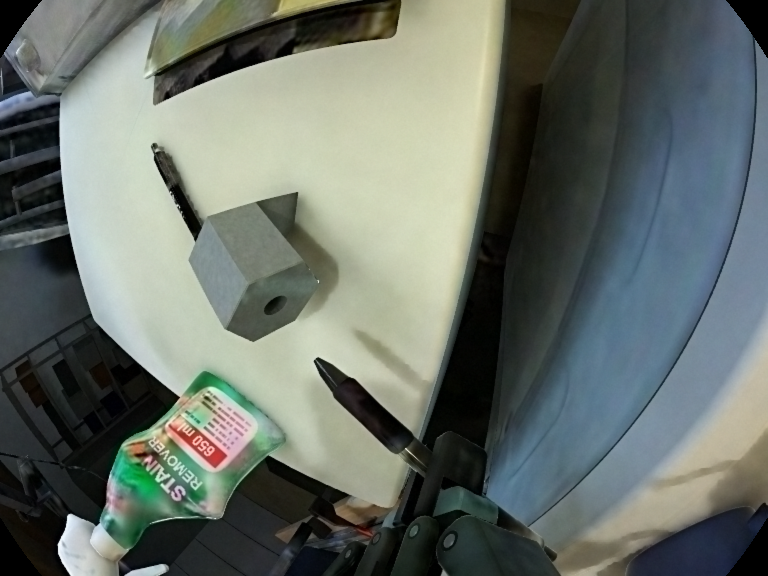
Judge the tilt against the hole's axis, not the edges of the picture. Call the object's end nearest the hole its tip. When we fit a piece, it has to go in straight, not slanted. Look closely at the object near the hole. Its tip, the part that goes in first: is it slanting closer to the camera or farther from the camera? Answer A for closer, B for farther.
A

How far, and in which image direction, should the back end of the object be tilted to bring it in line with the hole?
5° to the left
